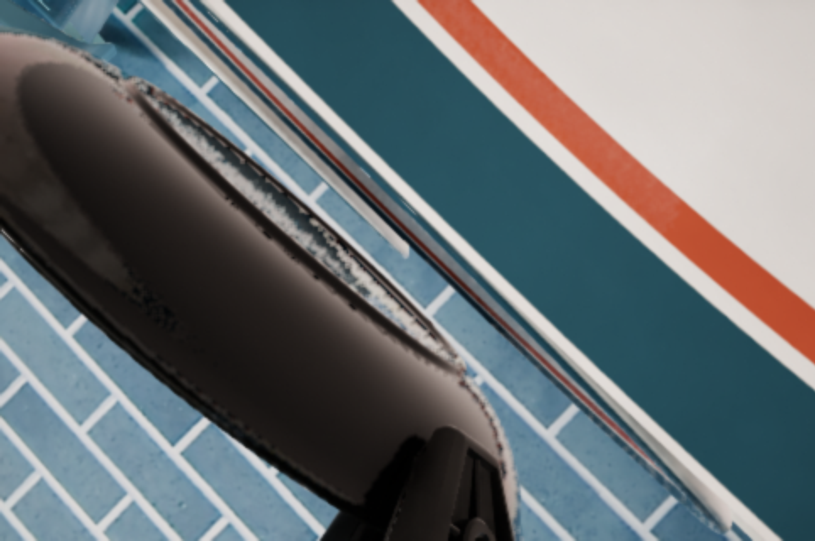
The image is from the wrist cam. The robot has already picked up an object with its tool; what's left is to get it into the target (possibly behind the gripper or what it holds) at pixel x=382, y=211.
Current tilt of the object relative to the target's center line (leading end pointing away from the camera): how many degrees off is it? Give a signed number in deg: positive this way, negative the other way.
-1
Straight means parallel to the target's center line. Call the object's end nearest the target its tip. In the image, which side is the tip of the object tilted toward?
Left
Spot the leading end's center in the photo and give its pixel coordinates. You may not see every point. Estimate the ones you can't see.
(309, 224)
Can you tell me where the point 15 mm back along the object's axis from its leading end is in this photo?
(262, 277)
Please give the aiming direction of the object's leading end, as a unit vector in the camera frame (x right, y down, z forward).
[0.67, -0.74, -0.02]
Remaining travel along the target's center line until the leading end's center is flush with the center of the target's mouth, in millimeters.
12.8 mm
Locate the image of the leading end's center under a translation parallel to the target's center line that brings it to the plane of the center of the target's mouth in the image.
(351, 181)
